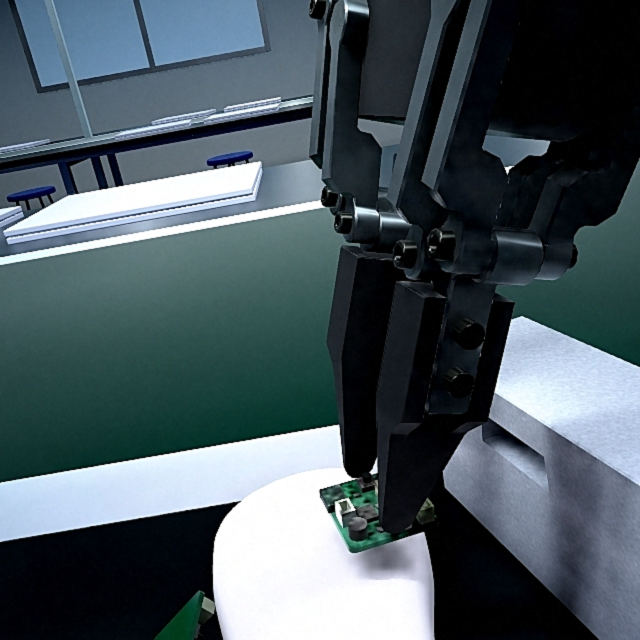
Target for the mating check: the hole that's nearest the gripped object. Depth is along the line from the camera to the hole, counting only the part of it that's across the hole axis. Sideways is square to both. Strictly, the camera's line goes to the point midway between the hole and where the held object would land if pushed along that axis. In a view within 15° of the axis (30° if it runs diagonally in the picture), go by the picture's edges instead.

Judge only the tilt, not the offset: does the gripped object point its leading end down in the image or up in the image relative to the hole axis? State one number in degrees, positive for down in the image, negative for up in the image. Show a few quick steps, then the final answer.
Leading end at (417, 488)
20 mm back along its center line: (344, 509)
If it were straight, that would be at (346, 516)
The difference has a component of 7.4 px up in the image
At about 4.24 px/mm, that's 7.4 / 4.24 = 1.7 mm
Its back end leans asin(1.7 / 20) = 5° that way, so its leading end points down in the image
=> 5
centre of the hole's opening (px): (512, 449)
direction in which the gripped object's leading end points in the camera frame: [0.95, -0.20, 0.25]
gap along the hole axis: 28.9 mm
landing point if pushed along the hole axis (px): (512, 450)
